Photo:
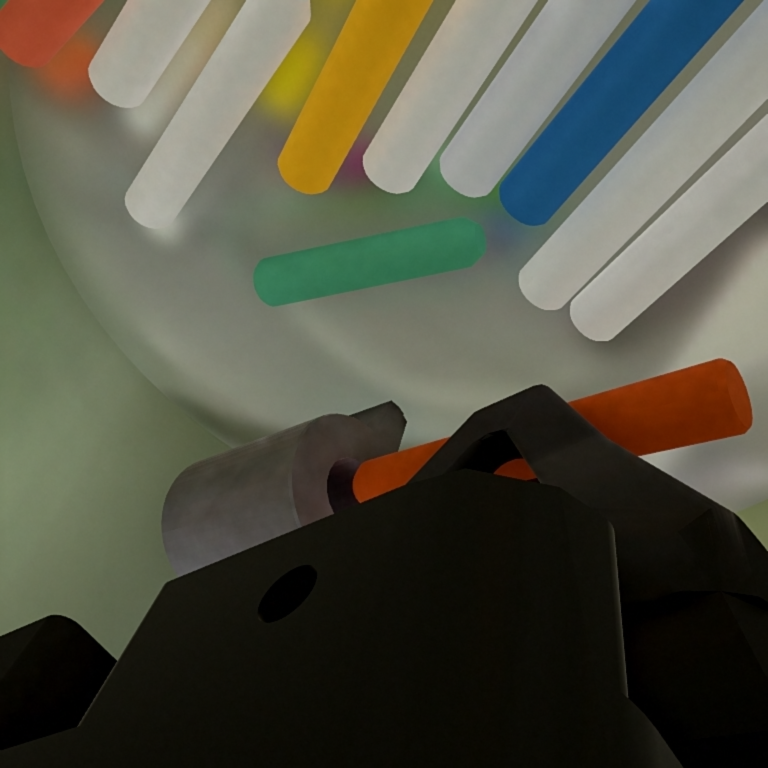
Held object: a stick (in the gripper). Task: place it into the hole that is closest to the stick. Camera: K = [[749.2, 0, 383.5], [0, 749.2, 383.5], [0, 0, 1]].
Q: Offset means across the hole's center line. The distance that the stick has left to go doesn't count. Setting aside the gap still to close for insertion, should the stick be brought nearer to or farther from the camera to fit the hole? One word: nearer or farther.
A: nearer
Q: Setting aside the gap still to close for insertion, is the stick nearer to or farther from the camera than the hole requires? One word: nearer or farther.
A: farther
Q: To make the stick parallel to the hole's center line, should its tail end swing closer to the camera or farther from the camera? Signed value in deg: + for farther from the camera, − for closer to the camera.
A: +1
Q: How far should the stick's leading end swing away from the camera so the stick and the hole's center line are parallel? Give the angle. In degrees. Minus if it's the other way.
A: -1
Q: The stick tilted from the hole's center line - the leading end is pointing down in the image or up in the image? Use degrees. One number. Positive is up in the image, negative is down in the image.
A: +1
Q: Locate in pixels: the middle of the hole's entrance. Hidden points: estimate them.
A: (352, 493)
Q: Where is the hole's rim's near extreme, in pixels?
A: (328, 499)
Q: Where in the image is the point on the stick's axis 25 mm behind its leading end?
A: (466, 462)
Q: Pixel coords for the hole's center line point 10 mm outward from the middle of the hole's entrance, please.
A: (391, 482)
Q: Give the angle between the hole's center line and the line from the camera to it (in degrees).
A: 48
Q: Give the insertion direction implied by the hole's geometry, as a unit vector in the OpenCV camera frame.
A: [-0.75, 0.28, 0.60]
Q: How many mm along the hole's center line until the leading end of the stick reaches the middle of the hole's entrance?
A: 1.3 mm
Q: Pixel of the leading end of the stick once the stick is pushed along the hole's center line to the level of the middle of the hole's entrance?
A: (359, 489)
